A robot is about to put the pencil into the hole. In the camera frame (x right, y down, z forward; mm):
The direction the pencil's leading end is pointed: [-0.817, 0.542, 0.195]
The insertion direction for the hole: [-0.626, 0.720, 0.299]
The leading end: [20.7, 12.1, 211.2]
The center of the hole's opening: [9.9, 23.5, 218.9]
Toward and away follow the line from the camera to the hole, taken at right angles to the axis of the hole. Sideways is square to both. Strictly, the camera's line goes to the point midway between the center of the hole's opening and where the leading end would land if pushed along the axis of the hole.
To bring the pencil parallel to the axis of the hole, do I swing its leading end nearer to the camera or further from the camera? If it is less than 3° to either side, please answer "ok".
Further
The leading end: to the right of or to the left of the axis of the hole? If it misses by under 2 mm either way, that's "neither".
neither
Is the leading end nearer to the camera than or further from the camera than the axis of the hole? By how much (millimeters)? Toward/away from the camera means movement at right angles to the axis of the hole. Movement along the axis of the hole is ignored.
Nearer, 2.6 mm
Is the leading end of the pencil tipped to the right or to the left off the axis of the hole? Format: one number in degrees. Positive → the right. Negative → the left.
-14.4
